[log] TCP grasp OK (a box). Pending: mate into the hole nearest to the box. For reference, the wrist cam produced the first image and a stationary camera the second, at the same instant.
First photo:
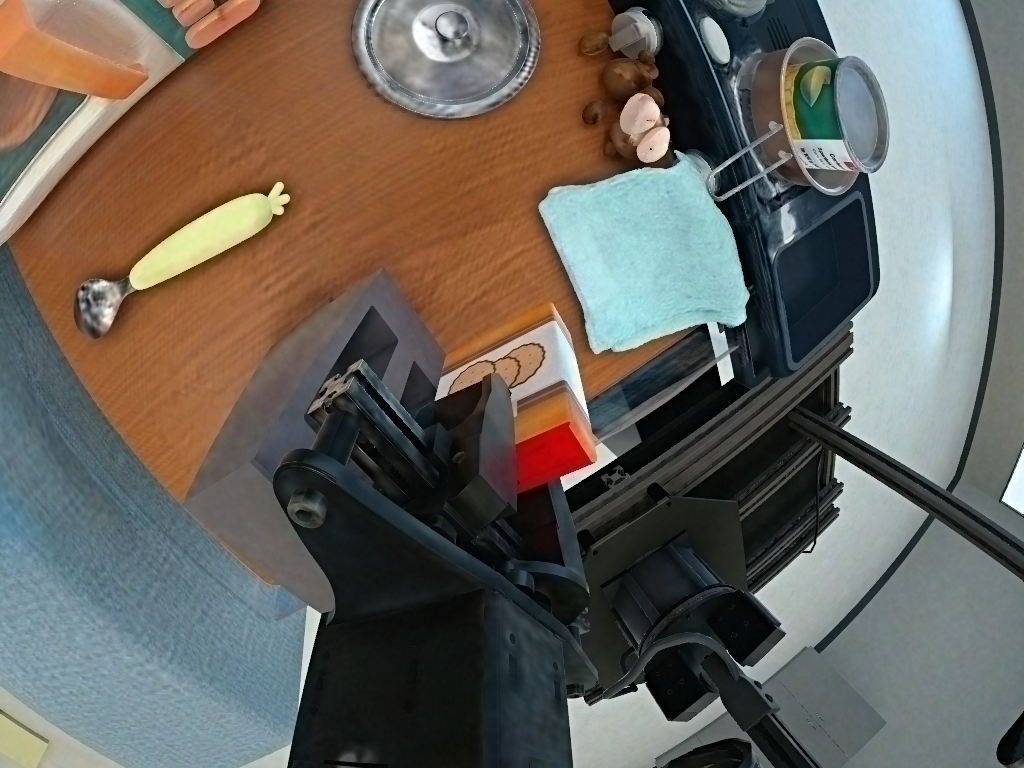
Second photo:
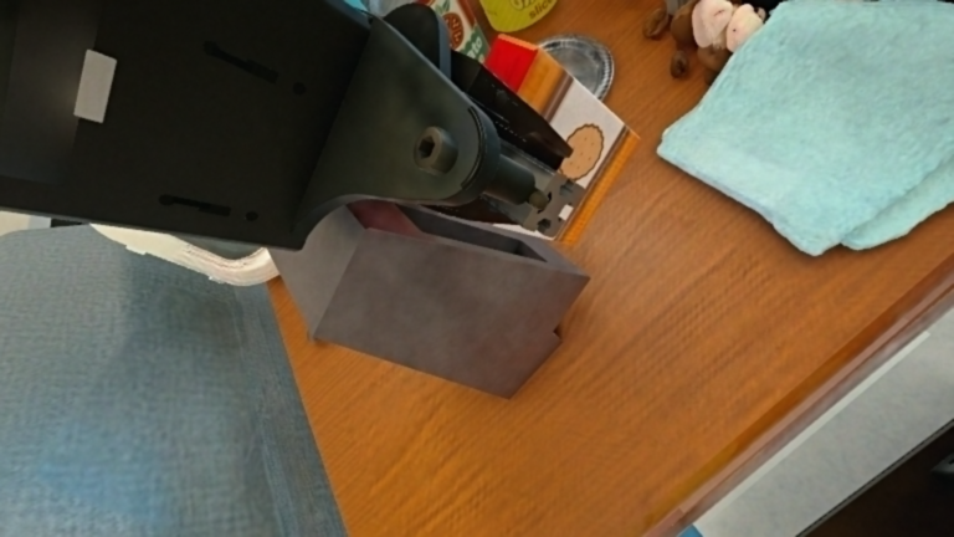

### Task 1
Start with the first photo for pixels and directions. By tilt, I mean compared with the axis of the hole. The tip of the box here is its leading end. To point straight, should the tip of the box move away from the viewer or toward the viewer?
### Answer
toward
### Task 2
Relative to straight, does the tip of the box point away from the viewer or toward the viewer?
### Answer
away
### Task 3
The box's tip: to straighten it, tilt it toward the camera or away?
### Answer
Toward, by 2°.
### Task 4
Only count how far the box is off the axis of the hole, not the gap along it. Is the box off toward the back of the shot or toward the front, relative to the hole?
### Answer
Toward the back
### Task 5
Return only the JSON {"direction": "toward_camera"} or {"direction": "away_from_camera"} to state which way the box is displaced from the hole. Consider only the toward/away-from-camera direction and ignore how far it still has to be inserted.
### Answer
{"direction": "away_from_camera"}
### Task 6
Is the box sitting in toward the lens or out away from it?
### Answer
out
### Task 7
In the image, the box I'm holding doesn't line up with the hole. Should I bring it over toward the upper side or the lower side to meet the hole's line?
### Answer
upper
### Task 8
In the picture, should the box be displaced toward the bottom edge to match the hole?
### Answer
No
